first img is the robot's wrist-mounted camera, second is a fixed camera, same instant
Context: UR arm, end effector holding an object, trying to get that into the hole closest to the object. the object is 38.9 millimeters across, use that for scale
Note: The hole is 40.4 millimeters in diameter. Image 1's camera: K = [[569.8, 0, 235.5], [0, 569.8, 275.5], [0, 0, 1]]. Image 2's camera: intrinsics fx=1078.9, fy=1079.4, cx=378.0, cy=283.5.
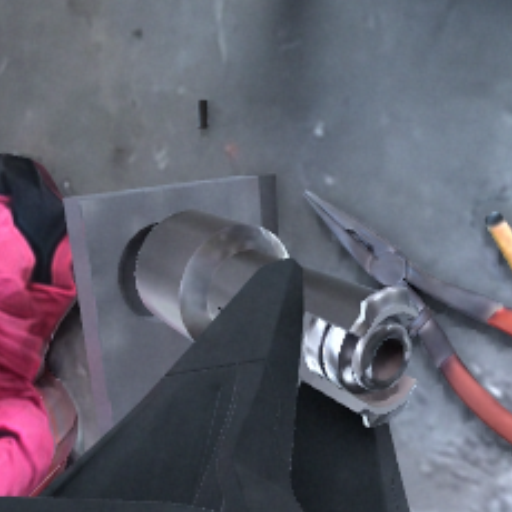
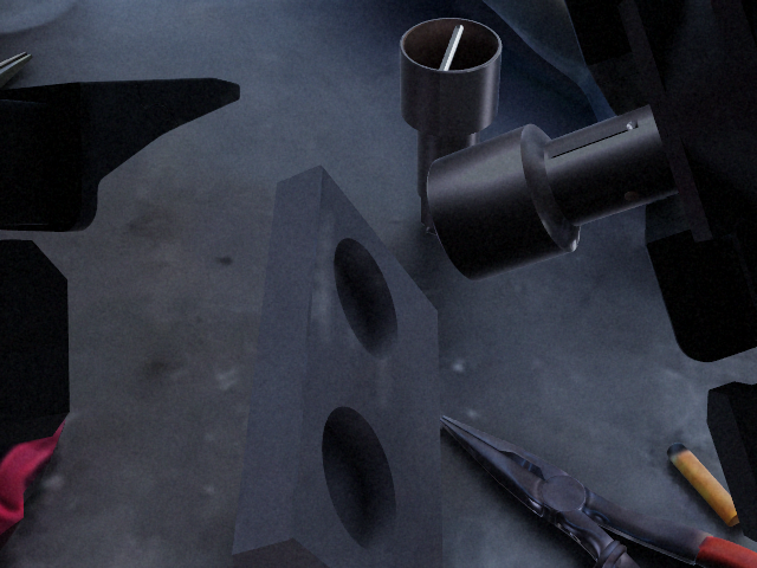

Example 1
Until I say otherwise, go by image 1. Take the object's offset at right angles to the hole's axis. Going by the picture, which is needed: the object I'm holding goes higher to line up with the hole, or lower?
lower
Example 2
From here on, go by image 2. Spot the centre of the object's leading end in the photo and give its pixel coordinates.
(458, 220)
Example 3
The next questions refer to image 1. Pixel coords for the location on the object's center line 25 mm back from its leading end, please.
(228, 285)
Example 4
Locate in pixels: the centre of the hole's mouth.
(165, 272)
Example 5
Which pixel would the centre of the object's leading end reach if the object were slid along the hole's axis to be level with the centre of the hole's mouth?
(140, 255)
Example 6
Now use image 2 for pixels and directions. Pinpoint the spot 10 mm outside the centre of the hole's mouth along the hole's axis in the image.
(394, 288)
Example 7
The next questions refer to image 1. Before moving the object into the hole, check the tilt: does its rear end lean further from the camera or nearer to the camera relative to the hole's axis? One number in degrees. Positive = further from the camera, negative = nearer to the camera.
-1
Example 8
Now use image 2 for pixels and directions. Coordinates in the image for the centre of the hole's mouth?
(367, 298)
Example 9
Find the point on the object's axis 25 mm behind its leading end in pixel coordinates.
(533, 193)
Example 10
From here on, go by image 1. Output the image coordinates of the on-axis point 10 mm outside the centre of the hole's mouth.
(177, 275)
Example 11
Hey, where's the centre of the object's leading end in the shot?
(189, 267)
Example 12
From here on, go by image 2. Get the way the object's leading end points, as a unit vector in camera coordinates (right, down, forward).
[-0.84, 0.28, 0.47]
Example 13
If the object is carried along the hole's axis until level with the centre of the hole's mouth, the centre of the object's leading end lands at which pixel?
(352, 259)
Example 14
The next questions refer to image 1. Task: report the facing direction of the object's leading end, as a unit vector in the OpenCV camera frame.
[-0.54, -0.23, 0.81]
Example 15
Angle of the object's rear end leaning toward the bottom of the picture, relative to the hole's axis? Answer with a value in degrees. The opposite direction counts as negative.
+6
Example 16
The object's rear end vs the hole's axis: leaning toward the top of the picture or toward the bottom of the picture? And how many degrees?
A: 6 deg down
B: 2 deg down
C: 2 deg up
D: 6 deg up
A
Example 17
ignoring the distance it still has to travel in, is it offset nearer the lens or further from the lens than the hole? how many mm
nearer the lens, 12.5 mm
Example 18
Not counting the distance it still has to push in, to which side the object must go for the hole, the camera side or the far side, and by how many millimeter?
To the far side, 12.5 mm.
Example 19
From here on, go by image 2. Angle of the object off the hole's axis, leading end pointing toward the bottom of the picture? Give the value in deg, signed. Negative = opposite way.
-1
